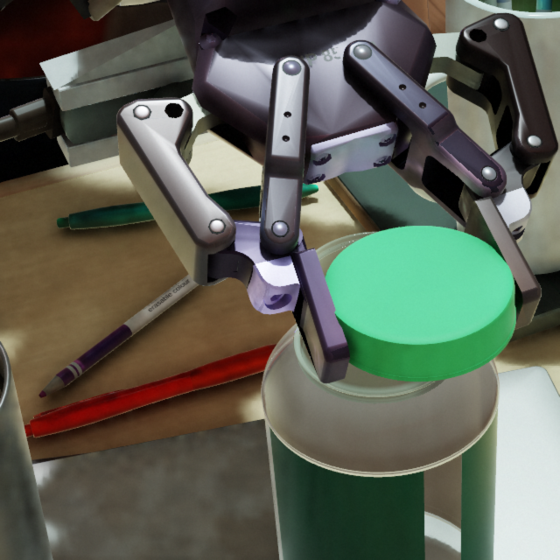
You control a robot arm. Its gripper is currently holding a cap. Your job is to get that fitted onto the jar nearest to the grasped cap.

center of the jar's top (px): (375, 279)
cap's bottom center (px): (418, 315)
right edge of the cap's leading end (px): (515, 313)
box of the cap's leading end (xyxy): [322, 256, 515, 381]
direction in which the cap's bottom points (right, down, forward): [0.07, 0.78, 0.63]
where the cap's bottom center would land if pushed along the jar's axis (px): (418, 328)
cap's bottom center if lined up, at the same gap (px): (375, 267)
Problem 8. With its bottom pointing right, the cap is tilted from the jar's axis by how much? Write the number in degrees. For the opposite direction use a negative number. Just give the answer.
0
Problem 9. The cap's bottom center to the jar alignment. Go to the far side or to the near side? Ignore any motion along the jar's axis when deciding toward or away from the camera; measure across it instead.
far side
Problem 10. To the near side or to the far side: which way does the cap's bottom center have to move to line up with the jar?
far side
